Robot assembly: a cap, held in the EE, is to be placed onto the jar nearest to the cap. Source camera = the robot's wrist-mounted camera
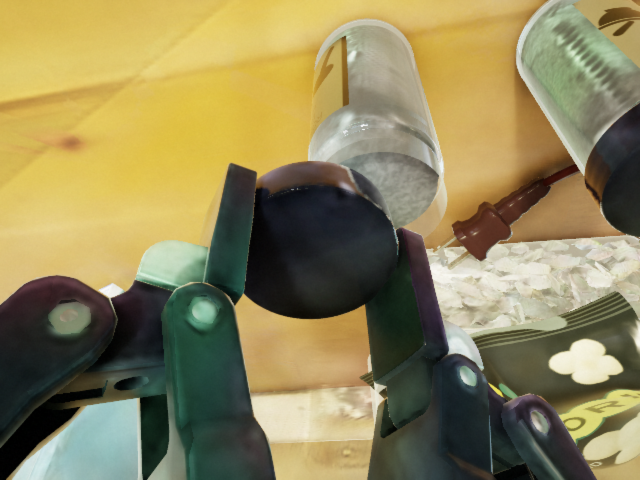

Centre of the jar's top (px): (376, 190)
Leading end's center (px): (311, 232)
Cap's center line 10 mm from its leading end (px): (313, 254)
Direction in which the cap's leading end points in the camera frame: [-0.05, -0.60, 0.80]
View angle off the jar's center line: 40 degrees
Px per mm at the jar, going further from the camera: 2.6
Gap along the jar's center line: 16.1 mm
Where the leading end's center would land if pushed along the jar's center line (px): (313, 194)
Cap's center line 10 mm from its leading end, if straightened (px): (310, 258)

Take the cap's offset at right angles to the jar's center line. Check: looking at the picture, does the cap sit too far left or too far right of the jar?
Too far left

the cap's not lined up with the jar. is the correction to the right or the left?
to the right

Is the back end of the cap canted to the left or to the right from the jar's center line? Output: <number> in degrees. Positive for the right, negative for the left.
+5

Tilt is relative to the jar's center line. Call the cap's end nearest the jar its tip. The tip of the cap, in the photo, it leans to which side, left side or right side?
left

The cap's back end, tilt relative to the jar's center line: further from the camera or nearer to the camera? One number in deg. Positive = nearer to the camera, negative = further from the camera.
+9

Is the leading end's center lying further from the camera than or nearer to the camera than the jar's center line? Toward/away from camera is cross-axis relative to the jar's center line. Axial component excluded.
Further

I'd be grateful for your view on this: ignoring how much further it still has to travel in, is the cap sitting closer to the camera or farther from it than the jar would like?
farther
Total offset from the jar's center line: 18.9 mm
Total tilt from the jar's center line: 10 degrees
